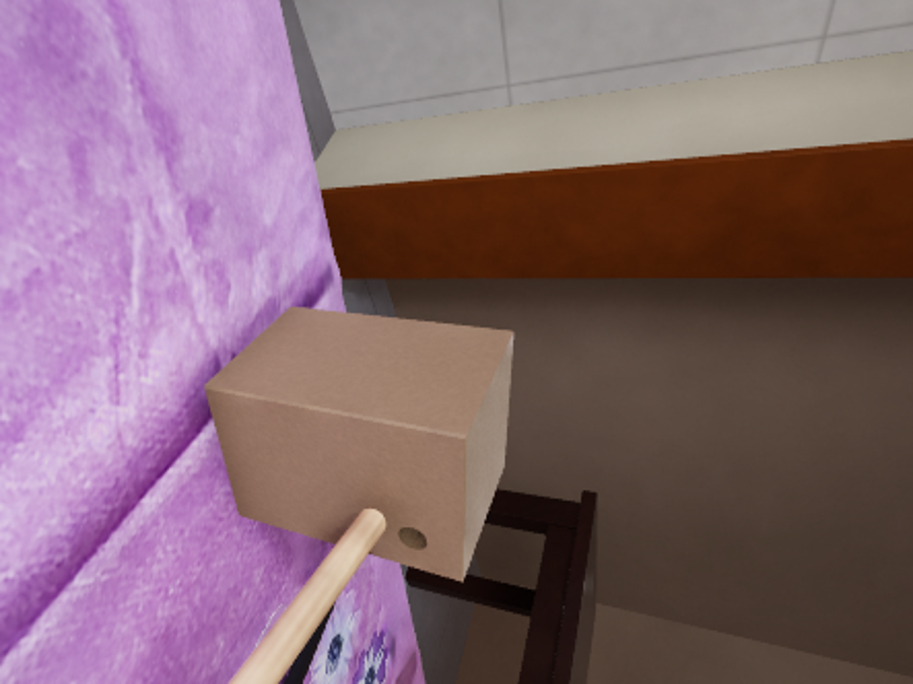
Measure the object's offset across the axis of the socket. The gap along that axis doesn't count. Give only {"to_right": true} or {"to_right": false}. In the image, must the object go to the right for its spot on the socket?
{"to_right": true}

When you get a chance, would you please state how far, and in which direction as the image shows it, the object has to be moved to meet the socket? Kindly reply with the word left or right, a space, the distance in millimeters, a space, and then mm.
right 11.4 mm

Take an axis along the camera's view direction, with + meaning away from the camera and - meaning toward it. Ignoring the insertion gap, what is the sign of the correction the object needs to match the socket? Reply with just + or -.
+

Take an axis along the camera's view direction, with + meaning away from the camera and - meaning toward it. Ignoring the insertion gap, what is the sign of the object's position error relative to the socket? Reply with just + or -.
-

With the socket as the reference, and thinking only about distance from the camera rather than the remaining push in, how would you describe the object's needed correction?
Further from the camera

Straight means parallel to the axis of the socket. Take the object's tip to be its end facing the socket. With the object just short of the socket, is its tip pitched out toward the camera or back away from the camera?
Back away from the camera

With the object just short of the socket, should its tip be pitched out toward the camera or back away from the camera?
Out toward the camera

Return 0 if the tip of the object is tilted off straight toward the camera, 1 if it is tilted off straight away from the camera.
1

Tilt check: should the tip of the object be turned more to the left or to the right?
left
